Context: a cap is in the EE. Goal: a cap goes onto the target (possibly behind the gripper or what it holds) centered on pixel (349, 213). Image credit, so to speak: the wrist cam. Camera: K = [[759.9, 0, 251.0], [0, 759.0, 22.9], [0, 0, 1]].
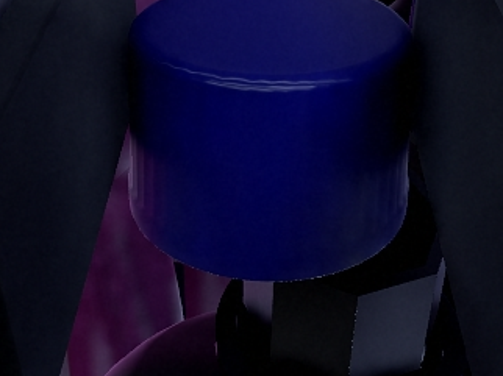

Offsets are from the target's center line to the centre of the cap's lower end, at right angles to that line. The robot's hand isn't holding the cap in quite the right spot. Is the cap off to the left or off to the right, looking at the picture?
It's off to the left.
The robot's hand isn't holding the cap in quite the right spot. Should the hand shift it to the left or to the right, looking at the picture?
It should shift it to the right.
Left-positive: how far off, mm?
8.9 mm
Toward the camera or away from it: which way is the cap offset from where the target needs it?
Toward
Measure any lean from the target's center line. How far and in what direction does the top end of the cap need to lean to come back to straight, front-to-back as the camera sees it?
6° toward the camera
